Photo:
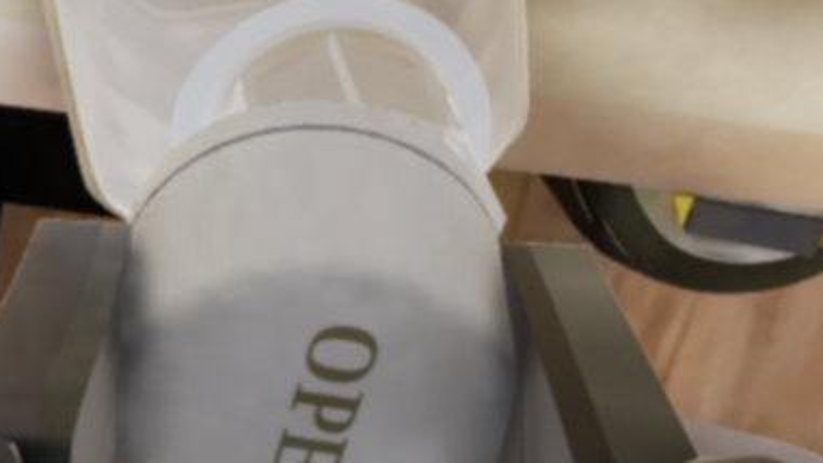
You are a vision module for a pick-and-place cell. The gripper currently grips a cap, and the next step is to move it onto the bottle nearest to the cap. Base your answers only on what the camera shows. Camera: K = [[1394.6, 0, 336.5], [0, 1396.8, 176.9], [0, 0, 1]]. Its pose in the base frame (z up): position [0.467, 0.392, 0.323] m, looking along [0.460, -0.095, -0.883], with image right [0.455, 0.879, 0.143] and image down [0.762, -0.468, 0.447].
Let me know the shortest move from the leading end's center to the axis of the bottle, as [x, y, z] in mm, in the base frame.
[4.9, 3.9, 0.0]

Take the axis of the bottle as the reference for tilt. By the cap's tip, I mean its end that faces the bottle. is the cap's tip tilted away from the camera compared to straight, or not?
no

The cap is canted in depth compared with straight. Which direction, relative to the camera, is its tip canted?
Toward the camera

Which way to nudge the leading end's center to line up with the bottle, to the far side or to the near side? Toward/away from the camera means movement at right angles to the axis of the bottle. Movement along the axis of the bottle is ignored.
Far side

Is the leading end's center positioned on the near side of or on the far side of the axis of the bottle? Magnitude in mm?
Near side, 4 mm

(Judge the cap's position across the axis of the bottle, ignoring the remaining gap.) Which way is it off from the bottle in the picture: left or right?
Left

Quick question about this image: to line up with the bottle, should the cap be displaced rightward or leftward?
It should be displaced rightward.

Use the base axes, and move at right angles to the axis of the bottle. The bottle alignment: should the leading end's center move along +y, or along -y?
+y

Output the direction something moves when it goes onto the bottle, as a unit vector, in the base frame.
[0.00, 0.00, -1.00]

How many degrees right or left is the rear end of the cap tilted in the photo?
8.2° left.

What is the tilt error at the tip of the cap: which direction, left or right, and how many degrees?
Right, 8.2°
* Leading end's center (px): [311, 258]
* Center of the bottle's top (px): [364, 235]
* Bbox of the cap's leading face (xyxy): [124, 97, 497, 397]
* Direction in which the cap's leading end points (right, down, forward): [-0.02, -0.55, 0.84]
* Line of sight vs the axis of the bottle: 30.6 degrees
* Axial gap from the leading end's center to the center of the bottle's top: 8 mm
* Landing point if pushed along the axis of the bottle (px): [300, 214]
